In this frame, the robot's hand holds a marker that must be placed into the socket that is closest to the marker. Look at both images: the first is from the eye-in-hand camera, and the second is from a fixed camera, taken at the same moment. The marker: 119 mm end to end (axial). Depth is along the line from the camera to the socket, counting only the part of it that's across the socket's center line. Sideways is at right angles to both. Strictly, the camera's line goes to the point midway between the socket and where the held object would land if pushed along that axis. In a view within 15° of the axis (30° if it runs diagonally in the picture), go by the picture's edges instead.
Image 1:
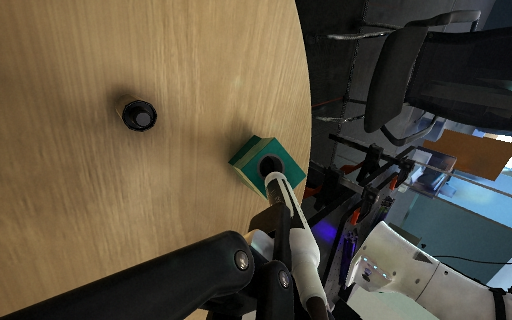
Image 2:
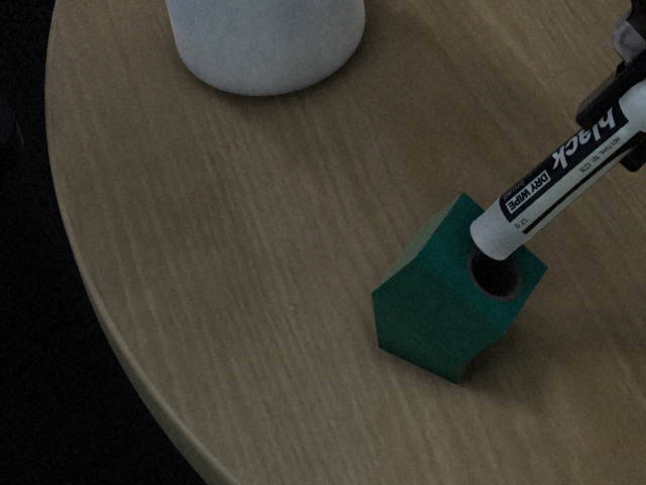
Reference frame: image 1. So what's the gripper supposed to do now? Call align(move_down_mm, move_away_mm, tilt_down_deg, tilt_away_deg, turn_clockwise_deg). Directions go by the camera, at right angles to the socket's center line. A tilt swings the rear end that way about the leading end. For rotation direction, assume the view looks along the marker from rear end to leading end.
align(-9.6, -6.2, -15, 9, 0)

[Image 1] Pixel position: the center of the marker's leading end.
[276, 182]

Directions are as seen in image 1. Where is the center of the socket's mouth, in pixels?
[271, 167]

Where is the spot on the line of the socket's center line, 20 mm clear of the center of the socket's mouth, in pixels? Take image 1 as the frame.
[280, 170]

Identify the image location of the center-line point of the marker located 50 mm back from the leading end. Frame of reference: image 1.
[285, 211]

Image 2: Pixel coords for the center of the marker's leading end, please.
[488, 240]

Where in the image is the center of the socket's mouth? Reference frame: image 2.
[494, 272]

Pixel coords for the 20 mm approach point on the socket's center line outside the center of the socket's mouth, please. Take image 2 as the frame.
[522, 252]

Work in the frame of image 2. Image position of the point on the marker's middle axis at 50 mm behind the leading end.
[576, 164]

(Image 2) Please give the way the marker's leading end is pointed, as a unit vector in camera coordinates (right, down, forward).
[-0.58, 0.55, 0.60]

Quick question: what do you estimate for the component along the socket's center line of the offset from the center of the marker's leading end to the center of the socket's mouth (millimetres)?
4.8 mm

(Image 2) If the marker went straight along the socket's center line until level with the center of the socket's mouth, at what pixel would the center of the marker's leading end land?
[481, 245]

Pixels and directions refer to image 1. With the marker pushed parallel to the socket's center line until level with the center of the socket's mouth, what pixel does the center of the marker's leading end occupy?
[274, 181]

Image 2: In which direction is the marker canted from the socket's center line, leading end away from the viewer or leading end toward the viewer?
Toward

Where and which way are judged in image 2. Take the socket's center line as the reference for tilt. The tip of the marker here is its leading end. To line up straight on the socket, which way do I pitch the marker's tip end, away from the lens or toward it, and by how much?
Away from the lens, 17°
